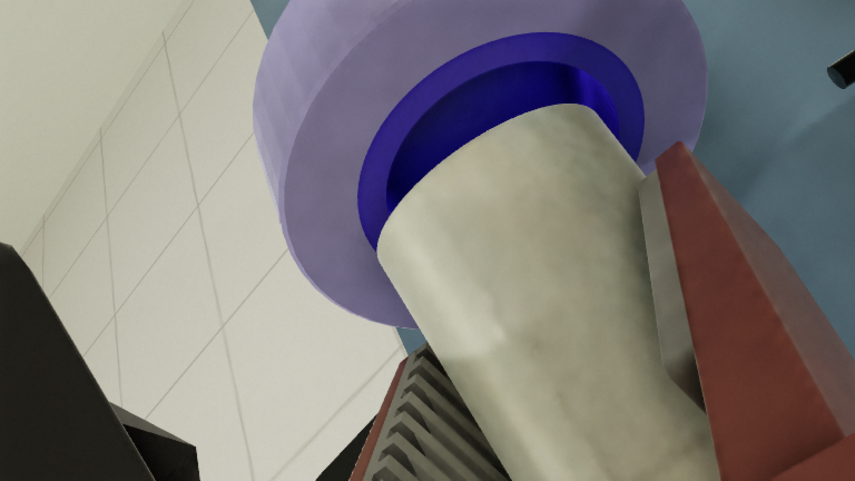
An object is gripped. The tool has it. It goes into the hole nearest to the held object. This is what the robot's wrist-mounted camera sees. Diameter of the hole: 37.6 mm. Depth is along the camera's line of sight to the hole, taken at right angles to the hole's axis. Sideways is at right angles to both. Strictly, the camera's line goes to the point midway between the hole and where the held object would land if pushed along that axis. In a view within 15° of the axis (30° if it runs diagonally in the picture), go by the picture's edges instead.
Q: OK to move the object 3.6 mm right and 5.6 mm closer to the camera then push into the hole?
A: No. That move goes the wrong way. Swing the object's rear end 2° left and 23° closer to the camera, pivoting on its leading end. Shift the object 3.6 mm right and 5.6 mm farther from the camera. Then push it straight in.
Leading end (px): (488, 192)
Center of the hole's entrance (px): (506, 173)
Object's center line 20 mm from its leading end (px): (569, 309)
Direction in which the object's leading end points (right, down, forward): [-0.50, -0.79, 0.36]
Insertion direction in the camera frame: [-0.32, -0.65, 0.69]
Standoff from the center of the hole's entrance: 6.9 mm
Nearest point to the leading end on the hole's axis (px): (524, 201)
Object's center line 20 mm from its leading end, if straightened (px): (550, 291)
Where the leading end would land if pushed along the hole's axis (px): (470, 163)
